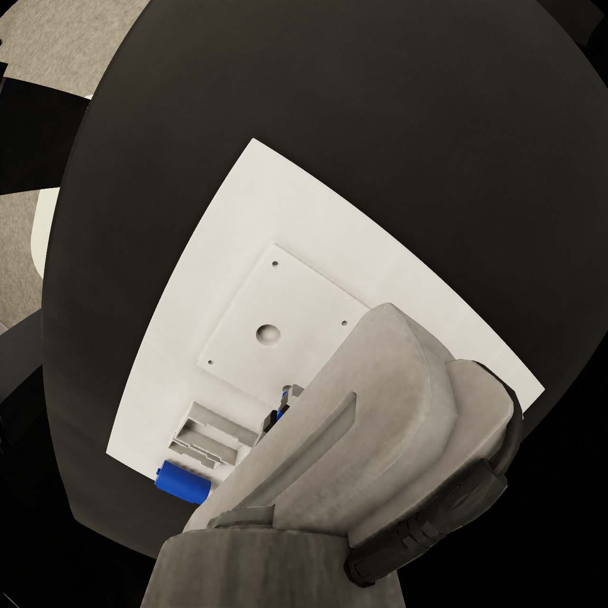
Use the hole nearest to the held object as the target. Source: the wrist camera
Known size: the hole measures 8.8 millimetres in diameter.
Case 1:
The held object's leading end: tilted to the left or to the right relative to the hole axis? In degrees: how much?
Hard to tell from this view: probably between 30° left and 6° right. I'd look again from closer, or from another side.
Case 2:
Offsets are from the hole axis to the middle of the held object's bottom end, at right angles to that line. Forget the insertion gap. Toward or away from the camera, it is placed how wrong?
Too much toward the camera
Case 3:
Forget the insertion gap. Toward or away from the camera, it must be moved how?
Away from the camera
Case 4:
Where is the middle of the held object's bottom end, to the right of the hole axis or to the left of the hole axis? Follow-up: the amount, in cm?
0.0 cm
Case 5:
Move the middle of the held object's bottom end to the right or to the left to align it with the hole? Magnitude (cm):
0.0 cm
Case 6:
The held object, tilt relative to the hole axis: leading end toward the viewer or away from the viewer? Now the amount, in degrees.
Hard to tell from this view: probably between 0° and 36° away. A closer look or another angle would help.
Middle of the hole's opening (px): [288, 389]
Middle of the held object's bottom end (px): [287, 395]
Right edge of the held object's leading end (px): [293, 395]
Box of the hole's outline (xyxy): [282, 385, 294, 394]
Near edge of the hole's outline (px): [288, 385]
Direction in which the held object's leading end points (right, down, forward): [-0.02, -0.26, 0.97]
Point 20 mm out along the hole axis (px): [287, 407]
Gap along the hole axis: 0.9 cm
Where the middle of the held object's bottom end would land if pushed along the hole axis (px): [288, 387]
